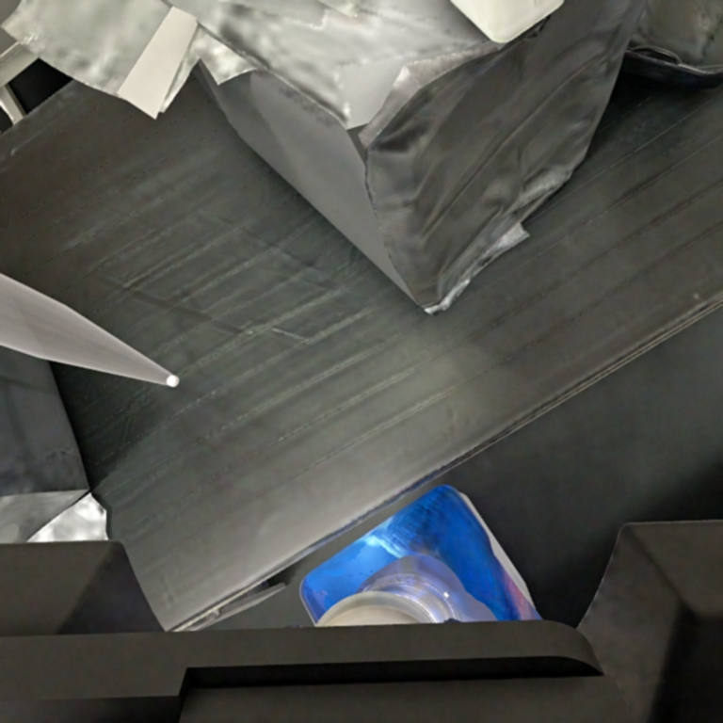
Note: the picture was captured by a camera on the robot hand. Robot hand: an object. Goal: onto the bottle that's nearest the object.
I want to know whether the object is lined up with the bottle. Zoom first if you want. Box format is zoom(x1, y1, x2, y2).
zoom(270, 493, 500, 723)
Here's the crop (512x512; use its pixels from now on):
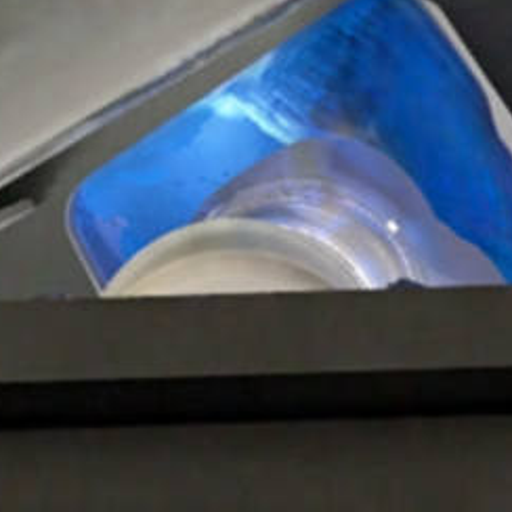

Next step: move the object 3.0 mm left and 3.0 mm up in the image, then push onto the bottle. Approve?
No. That move goes the wrong way. Swing the object's tail end 12° left, pivoting on its leading end. Move the object 3.0 mm right and 3.0 mm up in the image. Then slide it straight on.
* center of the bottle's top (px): (266, 353)
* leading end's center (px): (234, 391)
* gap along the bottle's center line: 6.6 mm
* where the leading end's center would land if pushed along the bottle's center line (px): (244, 376)
